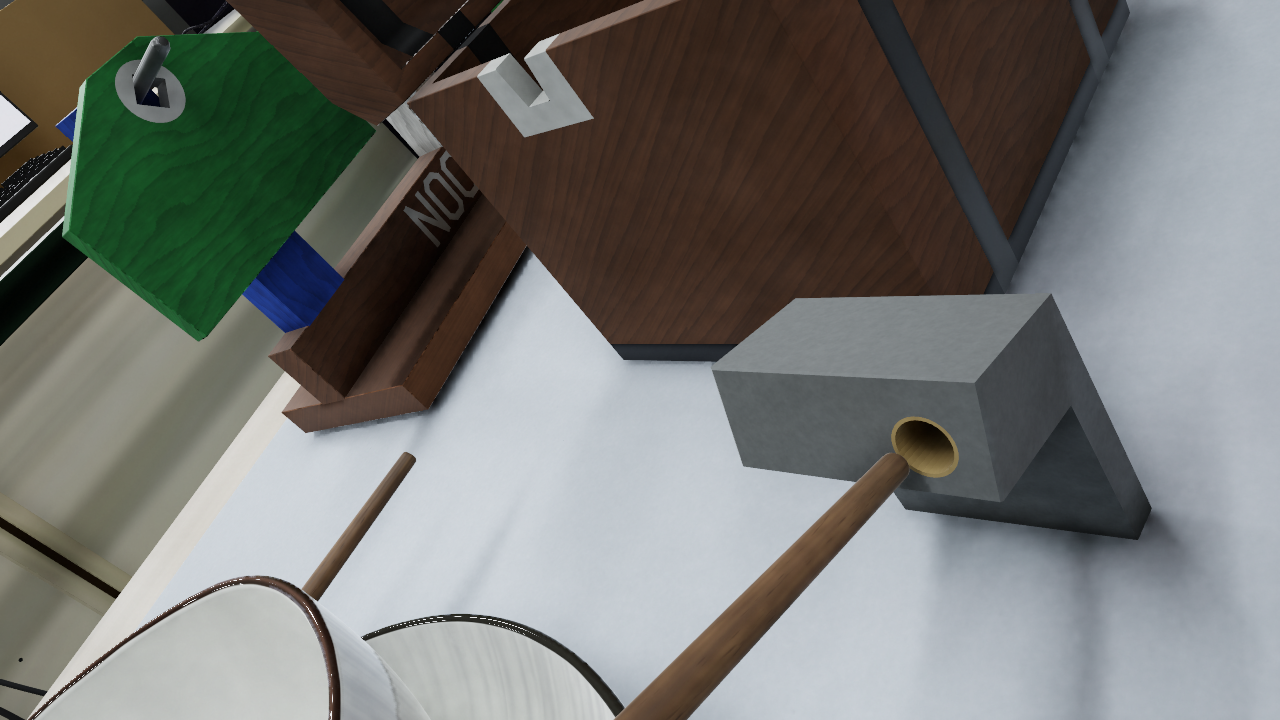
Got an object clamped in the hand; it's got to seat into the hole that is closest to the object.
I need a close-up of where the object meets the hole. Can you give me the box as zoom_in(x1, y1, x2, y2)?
zoom_in(770, 380, 980, 590)
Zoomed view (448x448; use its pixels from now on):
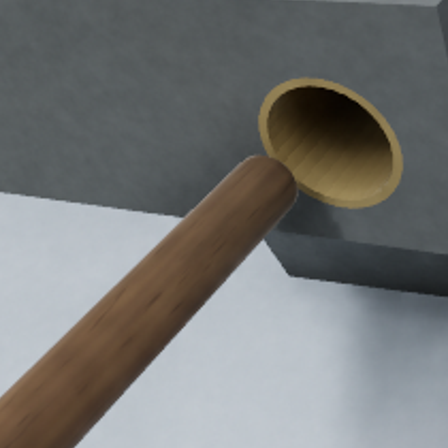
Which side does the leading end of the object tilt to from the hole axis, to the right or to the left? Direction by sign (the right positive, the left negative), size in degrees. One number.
2
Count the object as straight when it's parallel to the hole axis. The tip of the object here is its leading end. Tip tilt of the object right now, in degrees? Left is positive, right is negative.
-2°
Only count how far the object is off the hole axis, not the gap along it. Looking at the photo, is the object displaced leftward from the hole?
Yes
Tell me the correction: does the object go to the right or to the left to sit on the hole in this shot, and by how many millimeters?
To the right, 1.3 millimeters
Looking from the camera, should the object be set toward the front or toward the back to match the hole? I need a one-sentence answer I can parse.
It should be set toward the front.
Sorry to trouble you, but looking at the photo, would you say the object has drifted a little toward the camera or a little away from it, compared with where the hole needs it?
away
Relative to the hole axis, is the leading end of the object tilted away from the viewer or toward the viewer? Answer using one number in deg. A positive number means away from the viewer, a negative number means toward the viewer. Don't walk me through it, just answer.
2
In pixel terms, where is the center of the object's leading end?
[272, 178]
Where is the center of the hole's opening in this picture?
[329, 143]
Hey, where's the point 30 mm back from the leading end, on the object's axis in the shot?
[19, 440]
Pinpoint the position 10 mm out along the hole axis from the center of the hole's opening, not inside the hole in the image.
[256, 229]
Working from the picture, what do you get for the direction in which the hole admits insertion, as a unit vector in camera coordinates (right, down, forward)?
[0.63, -0.47, 0.62]
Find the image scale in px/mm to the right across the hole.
16.1
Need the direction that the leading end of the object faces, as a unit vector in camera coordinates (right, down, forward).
[0.65, -0.43, 0.63]
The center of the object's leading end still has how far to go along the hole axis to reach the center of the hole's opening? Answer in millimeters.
1.2 mm
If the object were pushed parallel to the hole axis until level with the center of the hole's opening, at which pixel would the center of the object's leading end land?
[280, 169]
